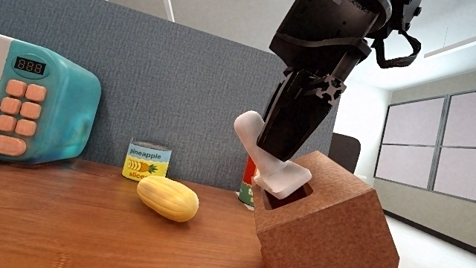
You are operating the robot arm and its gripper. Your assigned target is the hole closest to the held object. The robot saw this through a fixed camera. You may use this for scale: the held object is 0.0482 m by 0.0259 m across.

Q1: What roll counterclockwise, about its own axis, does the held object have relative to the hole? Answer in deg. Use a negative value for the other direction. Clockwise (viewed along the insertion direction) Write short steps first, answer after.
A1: Across its leading end, its midline runs from (266, 191) to (295, 170)
Matched to the hole, that would run from (264, 189) to (297, 171)
So it's rolled about 18° counterclockwise
Answer: 18
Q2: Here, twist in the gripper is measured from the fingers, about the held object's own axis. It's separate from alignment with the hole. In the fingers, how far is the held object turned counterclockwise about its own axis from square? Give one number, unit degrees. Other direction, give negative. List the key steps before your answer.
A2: Across its leading end, its midline runs from (266, 191) to (295, 170)
Square in the fingers, that would run from (264, 189) to (297, 171)
So it's rolled about 16° counterclockwise
Answer: 16
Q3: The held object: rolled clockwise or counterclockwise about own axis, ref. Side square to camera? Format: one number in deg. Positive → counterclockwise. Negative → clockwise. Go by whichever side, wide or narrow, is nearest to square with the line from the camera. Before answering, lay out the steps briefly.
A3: Across its leading end, its midline runs from (266, 191) to (295, 170)
Square to the camera, that would run from (264, 189) to (297, 171)
So it's rolled about 16° counterclockwise
Answer: 16
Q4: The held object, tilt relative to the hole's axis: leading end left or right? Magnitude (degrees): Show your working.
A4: Leading end at (281, 180)
50 mm back along its center line: (245, 118)
If it were straight, that would be at (253, 115)
The difference has a component of 8.8 px left
At about 1.49 px/mm, that's 8.8 / 1.49 = 5.9 mm
Its tail end leans asin(5.9 / 50) = 7° that way, so its leading end points right
Answer: 7 deg right
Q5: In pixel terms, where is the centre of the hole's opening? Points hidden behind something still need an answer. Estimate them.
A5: (282, 184)
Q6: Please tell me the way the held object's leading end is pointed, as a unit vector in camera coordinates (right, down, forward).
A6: [0.50, 0.86, 0.11]
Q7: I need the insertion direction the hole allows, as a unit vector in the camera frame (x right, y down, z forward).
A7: [0.40, 0.91, 0.14]
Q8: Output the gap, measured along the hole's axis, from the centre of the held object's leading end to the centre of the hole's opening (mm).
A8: 2.7
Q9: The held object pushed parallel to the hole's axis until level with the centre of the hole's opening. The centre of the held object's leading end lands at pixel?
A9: (282, 184)
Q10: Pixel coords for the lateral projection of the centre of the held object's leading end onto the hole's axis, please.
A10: (280, 181)
